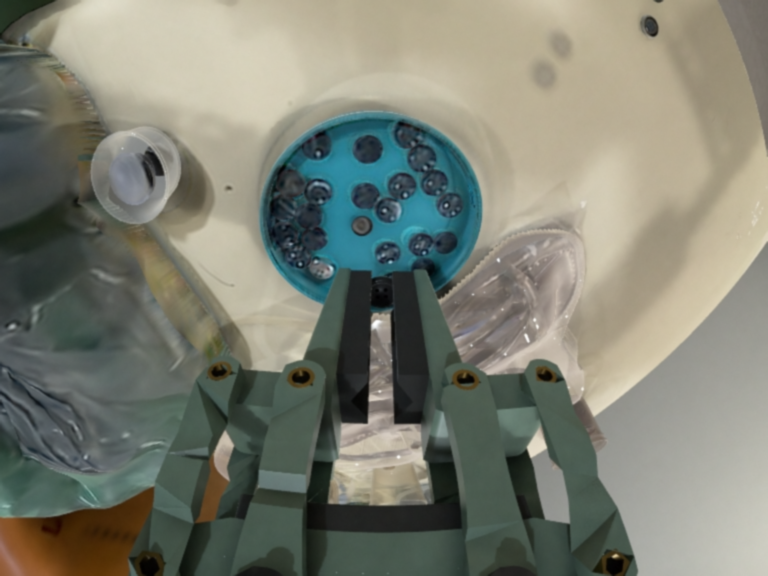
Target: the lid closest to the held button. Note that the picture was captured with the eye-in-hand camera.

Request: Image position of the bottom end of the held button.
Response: [381, 289]

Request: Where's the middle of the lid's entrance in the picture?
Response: [373, 228]

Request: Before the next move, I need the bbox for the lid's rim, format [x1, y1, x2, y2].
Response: [262, 118, 479, 310]

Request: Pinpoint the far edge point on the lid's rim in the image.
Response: [385, 309]

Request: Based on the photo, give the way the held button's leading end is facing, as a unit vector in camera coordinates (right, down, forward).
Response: [0.00, -0.56, 0.83]

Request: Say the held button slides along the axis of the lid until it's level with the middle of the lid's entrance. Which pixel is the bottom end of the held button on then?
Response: [374, 240]

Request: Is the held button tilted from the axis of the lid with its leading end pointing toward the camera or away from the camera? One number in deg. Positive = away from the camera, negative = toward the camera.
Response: 5

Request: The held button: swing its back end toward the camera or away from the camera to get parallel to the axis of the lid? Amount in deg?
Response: 5 degrees away

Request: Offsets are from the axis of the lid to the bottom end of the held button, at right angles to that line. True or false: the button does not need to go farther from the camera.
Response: True
